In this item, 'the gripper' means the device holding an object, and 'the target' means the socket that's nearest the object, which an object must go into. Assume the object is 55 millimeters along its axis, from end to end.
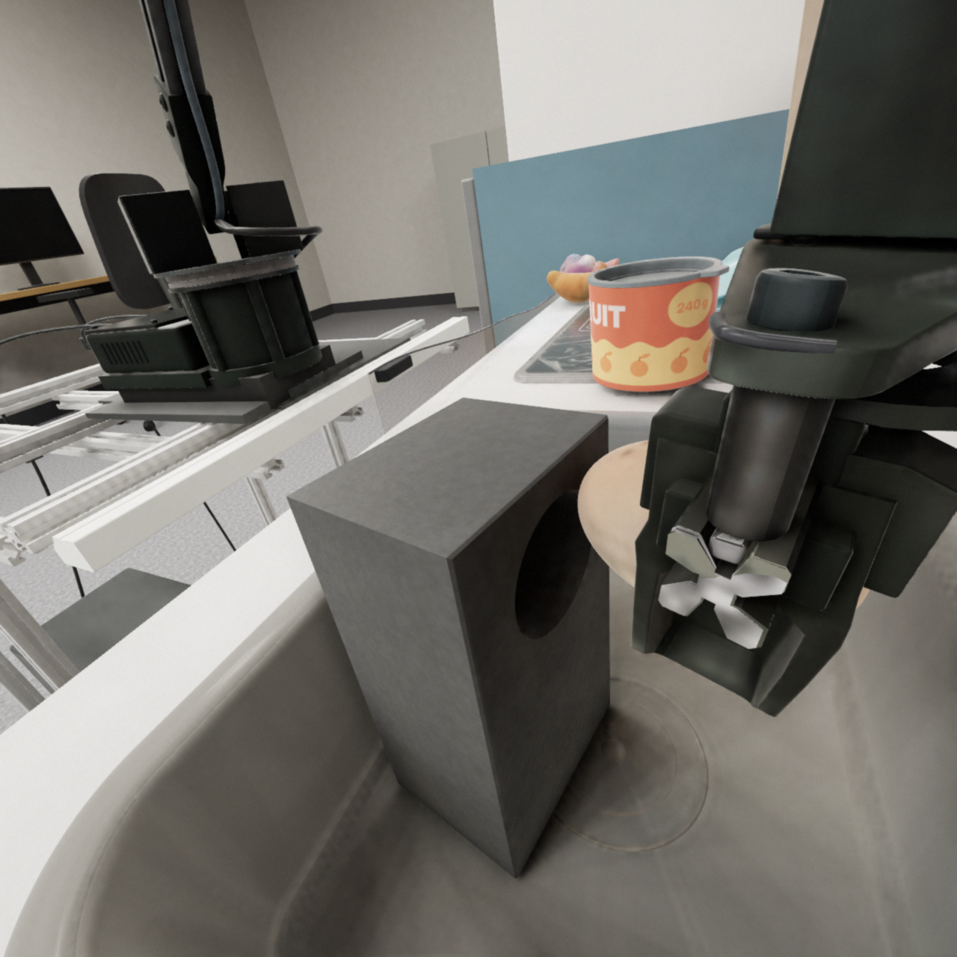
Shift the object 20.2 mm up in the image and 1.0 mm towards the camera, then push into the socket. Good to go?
No. That move goes the wrong way. Tilt the object's rear end 8° up in the image, pivoting on its leading end. Shift the object 20.2 mm down in the image and 1.0 mm towards the camera. Then slide it straight in.
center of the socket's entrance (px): (558, 563)
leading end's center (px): (586, 483)
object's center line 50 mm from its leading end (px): (832, 576)
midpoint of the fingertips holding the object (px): (744, 581)
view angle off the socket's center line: 67°
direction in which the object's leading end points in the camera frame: [-0.75, -0.33, 0.57]
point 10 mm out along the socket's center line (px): (598, 577)
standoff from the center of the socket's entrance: 1.1 mm
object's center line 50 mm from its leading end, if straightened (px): (845, 539)
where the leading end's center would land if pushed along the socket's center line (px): (581, 482)
